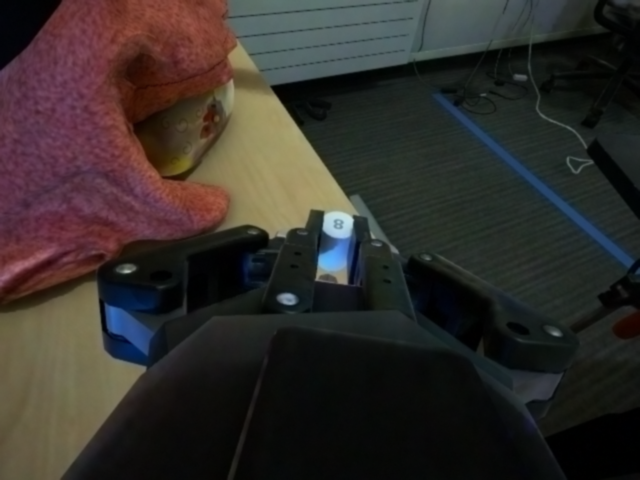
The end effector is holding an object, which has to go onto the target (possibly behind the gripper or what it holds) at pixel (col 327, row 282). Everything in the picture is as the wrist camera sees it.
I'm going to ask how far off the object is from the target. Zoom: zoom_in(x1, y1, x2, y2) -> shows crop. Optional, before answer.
zoom_in(280, 220, 400, 340)
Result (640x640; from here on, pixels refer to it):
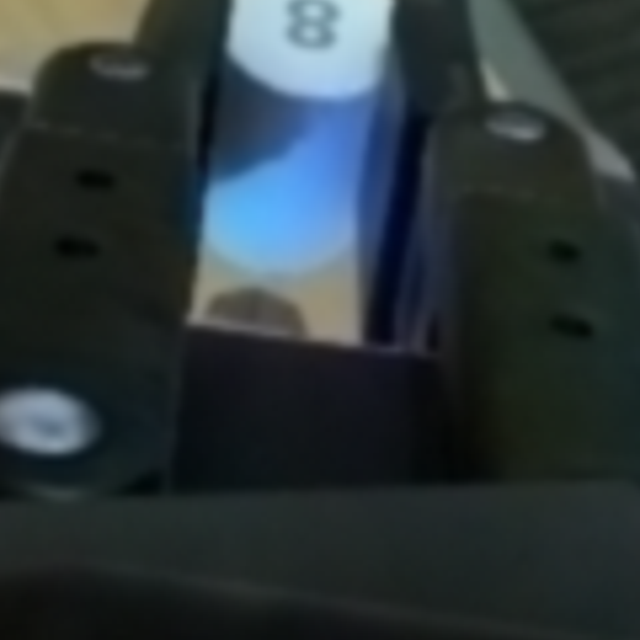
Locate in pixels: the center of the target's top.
[252, 335]
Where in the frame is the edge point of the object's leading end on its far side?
[287, 128]
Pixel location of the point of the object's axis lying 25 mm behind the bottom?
[308, 40]
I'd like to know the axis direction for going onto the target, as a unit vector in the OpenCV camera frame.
[-0.08, 0.62, 0.78]
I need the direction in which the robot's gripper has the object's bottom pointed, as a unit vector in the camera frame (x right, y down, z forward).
[-0.09, 0.61, 0.79]
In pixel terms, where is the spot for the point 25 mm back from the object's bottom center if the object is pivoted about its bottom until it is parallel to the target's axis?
[304, 36]
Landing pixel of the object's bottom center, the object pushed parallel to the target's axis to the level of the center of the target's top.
[246, 357]
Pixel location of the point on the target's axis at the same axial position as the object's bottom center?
[281, 175]
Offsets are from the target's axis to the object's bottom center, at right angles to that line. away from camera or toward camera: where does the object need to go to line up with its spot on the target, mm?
away from camera, 3 mm
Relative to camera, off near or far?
Near
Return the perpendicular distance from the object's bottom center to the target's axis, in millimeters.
3 mm
